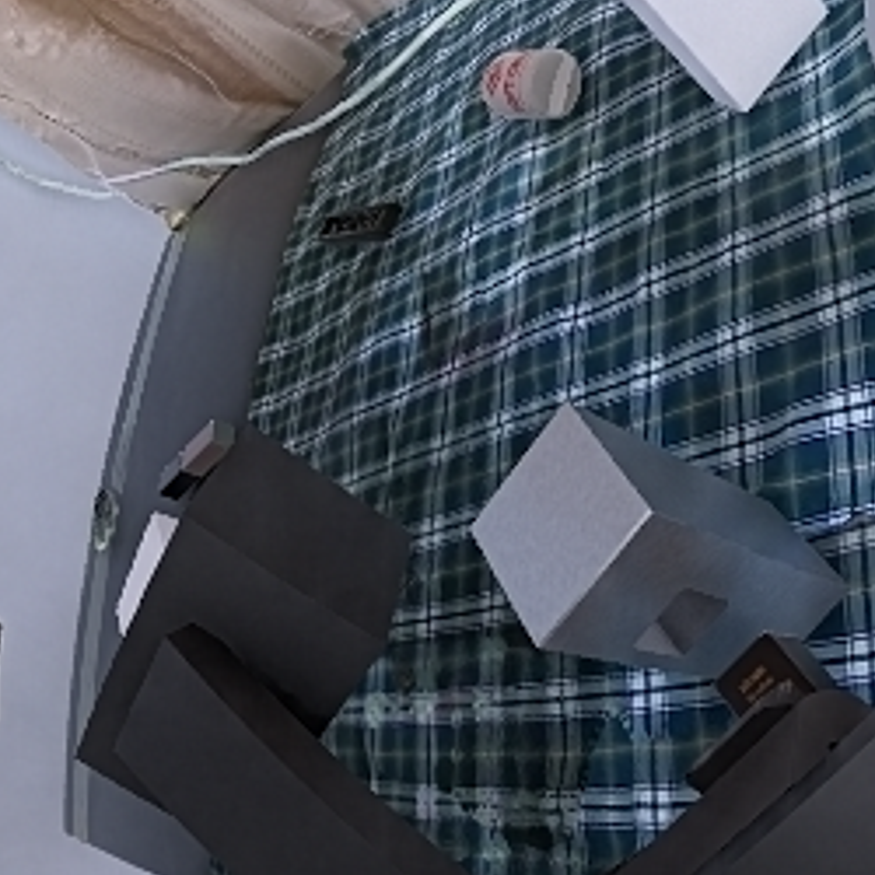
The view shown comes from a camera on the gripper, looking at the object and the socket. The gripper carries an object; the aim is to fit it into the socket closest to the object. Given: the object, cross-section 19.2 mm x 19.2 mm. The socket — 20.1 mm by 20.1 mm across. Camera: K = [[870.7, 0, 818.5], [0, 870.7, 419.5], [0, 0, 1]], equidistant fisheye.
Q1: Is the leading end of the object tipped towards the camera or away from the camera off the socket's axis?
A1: Towards

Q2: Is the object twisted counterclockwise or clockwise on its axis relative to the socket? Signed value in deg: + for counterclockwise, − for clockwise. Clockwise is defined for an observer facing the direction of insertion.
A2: -1

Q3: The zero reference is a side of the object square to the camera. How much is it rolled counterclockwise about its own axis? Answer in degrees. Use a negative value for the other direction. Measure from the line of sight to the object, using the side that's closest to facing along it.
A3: +20

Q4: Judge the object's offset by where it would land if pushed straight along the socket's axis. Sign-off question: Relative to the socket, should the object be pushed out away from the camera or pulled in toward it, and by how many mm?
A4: In toward the camera, 4.7 mm

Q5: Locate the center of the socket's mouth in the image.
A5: (682, 624)

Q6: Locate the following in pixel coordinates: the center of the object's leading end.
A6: (753, 657)

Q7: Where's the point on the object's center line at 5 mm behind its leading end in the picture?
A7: (765, 673)

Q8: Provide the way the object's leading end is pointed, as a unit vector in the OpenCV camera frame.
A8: [-0.62, -0.63, 0.47]

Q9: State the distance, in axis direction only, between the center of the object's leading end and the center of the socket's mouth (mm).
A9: 16.4

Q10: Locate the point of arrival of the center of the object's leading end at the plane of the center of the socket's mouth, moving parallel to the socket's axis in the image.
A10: (715, 611)
